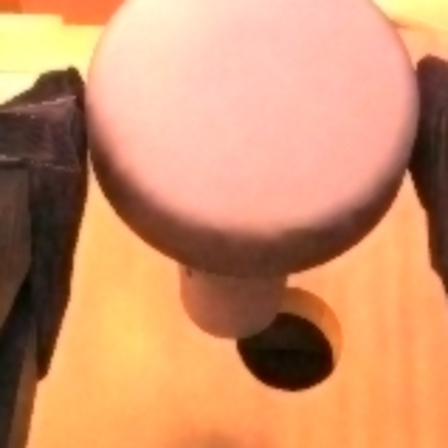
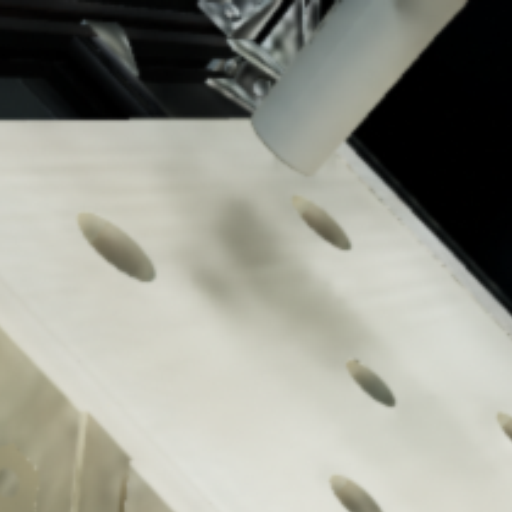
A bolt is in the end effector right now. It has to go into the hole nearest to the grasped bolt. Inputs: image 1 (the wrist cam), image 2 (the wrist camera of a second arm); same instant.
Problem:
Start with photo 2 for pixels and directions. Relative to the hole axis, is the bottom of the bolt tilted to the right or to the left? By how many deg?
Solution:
0°

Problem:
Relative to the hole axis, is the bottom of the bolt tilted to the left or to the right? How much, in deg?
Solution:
0°

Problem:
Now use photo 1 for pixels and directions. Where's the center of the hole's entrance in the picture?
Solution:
(289, 337)

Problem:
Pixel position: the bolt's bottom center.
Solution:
(231, 290)

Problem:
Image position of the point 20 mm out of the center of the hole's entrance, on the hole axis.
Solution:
(301, 290)

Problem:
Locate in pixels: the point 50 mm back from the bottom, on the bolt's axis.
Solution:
(250, 108)

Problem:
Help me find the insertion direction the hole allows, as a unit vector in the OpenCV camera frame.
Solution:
[-0.02, 0.54, 0.84]

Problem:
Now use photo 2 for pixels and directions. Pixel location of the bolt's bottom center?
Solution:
(282, 146)

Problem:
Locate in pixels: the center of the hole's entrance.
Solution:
(116, 246)

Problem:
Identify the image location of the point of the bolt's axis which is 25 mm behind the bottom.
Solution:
(384, 18)

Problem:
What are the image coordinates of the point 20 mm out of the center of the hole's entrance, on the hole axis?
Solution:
(189, 151)

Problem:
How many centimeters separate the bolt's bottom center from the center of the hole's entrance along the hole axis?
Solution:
3.02 cm

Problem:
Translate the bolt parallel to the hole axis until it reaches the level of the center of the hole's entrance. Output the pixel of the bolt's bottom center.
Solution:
(169, 289)

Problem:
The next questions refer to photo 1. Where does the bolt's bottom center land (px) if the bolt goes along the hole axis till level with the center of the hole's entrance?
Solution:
(221, 362)

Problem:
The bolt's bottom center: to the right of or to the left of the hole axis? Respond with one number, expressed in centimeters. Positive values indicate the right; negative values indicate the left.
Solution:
-0.94

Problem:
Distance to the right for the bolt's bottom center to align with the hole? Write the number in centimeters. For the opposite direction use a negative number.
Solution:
+0.94
